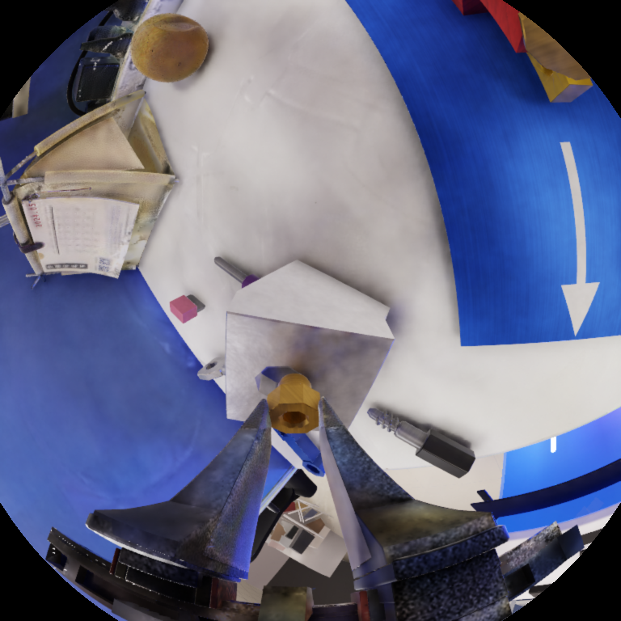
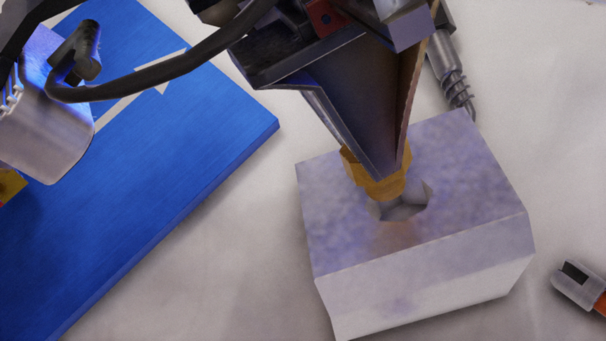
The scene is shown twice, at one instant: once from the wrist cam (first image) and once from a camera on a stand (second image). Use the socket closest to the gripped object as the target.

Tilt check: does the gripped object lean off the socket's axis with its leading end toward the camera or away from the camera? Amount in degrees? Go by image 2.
Toward, 1 degree
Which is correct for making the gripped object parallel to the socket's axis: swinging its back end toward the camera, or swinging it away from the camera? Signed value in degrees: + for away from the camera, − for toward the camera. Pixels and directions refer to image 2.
-1
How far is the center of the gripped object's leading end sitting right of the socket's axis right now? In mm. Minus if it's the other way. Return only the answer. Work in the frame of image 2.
-3.0
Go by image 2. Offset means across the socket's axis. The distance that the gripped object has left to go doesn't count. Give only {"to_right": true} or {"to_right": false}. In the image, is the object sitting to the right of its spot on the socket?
{"to_right": false}
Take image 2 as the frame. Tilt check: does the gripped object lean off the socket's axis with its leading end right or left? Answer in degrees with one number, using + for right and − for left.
-1
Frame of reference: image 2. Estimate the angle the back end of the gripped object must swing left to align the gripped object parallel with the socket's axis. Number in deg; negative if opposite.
+1
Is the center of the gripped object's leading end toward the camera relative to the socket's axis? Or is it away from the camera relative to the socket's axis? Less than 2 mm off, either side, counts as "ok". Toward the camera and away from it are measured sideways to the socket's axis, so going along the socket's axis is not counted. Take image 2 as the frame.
Away
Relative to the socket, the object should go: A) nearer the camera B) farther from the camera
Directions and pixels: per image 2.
A
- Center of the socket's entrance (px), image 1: [280, 384]
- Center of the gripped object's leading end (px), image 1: [294, 382]
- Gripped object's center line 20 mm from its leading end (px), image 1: [294, 416]
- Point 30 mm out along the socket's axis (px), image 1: [276, 436]
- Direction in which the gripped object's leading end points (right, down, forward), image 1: [-0.03, -0.51, 0.86]
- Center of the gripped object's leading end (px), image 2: [386, 190]
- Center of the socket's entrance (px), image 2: [398, 198]
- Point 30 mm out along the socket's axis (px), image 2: [376, 133]
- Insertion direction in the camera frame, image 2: [0.32, 0.77, 0.55]
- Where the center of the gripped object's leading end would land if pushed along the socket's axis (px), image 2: [387, 191]
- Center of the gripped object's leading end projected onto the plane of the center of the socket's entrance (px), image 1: [294, 382]
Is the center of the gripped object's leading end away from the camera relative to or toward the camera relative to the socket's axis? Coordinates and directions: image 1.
Toward
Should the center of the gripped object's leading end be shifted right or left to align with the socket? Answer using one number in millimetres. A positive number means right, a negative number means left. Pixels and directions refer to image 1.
-6.8
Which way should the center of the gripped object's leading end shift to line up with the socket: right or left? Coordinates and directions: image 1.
Left
